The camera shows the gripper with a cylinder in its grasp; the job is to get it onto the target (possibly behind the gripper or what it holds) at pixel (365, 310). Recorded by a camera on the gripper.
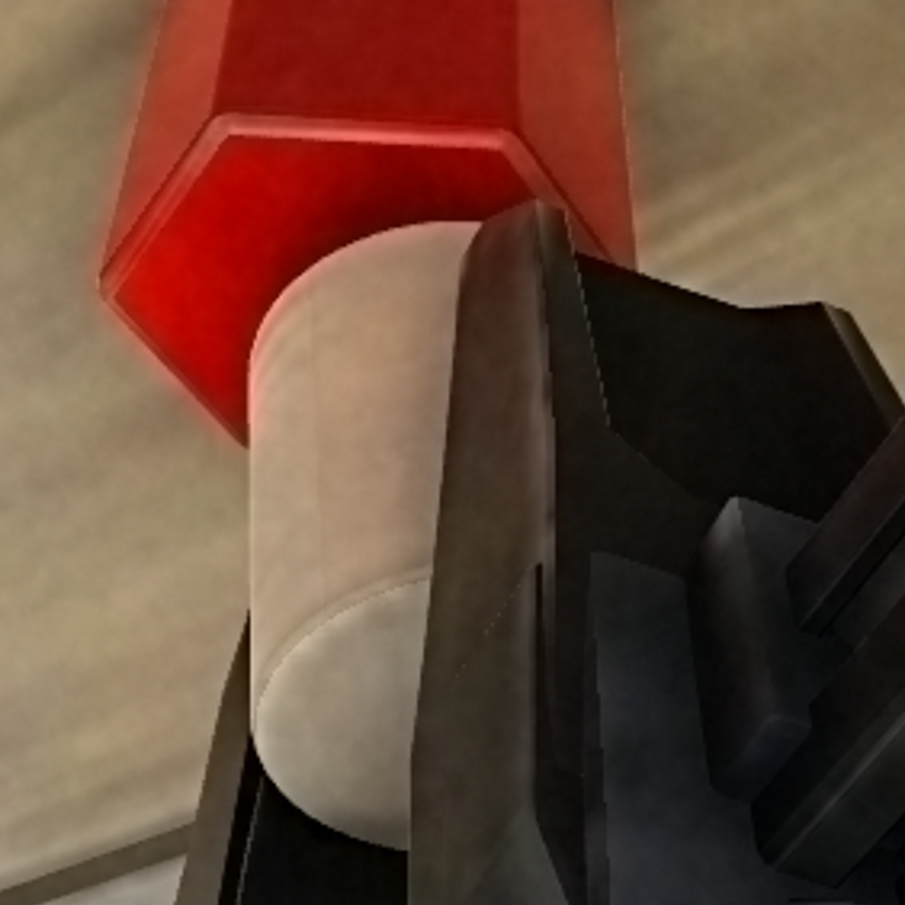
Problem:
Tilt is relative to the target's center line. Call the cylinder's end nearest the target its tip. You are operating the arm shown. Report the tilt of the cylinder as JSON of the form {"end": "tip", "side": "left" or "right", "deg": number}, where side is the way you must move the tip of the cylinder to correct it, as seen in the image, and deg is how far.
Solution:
{"end": "tip", "side": "right", "deg": 7}
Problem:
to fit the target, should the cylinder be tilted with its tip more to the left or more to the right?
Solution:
right
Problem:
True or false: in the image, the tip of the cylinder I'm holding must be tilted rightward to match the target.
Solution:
True
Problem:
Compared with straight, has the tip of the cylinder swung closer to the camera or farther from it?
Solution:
farther
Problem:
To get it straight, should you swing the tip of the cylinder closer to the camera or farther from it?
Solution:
closer
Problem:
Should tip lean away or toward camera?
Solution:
toward
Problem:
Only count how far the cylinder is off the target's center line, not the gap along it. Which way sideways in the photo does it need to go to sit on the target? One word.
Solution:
left
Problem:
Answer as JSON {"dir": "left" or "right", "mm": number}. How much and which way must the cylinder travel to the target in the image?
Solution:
{"dir": "left", "mm": 6.0}
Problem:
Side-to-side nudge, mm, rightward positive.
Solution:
-6.0 mm
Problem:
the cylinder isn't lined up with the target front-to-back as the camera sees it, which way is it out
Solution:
forward, toward the camera
